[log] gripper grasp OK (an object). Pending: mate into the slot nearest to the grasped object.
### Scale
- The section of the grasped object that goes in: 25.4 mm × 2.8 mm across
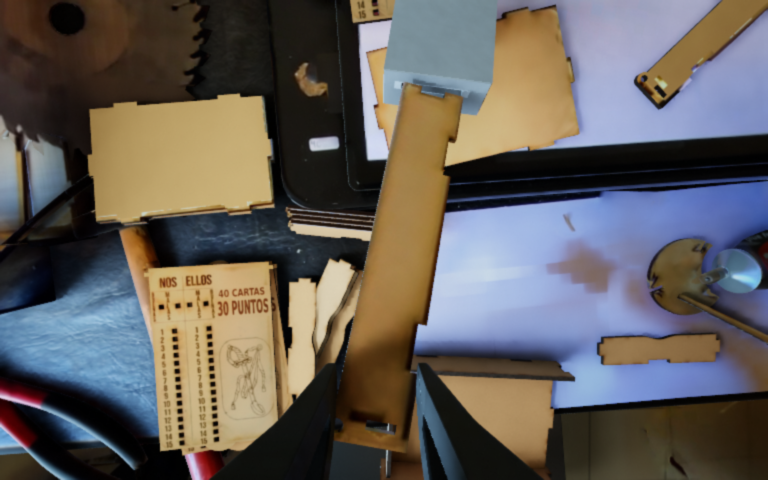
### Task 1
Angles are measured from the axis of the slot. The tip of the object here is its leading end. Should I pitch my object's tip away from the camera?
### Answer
Yes.
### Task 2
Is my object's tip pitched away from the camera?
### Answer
No.
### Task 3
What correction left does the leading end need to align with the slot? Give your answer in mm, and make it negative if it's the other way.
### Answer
+0.7
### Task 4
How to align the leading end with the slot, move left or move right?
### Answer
Left
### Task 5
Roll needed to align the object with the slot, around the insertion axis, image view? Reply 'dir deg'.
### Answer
ccw 6
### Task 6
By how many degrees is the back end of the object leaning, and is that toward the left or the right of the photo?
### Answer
3°, toward the left.
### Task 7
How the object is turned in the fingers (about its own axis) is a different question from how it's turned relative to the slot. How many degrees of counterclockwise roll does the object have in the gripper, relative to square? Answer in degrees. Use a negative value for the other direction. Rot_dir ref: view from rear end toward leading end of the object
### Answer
-5
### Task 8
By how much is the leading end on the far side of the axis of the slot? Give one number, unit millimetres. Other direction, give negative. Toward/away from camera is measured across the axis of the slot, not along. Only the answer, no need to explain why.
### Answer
-3.4
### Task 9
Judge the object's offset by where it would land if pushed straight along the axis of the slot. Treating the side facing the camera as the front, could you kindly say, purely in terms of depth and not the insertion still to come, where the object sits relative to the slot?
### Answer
In front of it
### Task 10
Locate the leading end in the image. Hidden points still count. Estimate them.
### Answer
(432, 91)
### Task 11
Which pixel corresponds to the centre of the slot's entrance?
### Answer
(431, 89)
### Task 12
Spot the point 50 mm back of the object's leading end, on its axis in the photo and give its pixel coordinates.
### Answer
(411, 204)
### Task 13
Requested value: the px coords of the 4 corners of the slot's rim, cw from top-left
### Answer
(401, 82), (462, 90), (460, 96), (401, 88)
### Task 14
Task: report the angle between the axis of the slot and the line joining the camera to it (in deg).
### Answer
49 deg
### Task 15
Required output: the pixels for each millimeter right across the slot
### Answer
2.4
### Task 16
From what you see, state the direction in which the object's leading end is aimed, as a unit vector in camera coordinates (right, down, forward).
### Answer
[0.19, -0.96, 0.22]
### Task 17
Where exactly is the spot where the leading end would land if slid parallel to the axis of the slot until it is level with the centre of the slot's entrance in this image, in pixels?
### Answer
(433, 83)
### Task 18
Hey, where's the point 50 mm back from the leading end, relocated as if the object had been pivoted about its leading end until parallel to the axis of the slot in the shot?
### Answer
(419, 203)
